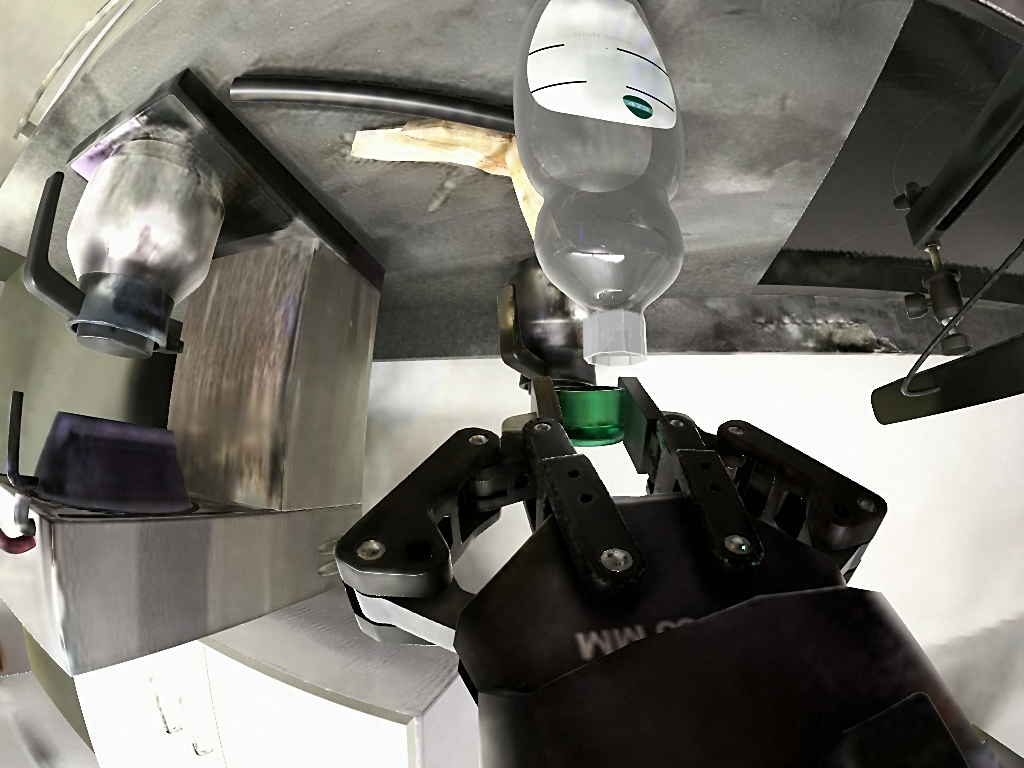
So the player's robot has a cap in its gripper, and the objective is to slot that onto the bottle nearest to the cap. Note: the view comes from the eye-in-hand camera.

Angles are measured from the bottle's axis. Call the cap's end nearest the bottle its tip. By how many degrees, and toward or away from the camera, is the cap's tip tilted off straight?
14 degrees, toward the camera.
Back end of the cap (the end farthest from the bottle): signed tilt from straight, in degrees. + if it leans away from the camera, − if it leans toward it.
14°
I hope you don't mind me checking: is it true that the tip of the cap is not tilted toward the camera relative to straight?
No
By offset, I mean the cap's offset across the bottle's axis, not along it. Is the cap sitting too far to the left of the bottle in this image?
Yes
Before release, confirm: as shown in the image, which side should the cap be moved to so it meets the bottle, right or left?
Right
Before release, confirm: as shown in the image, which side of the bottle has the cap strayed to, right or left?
Left
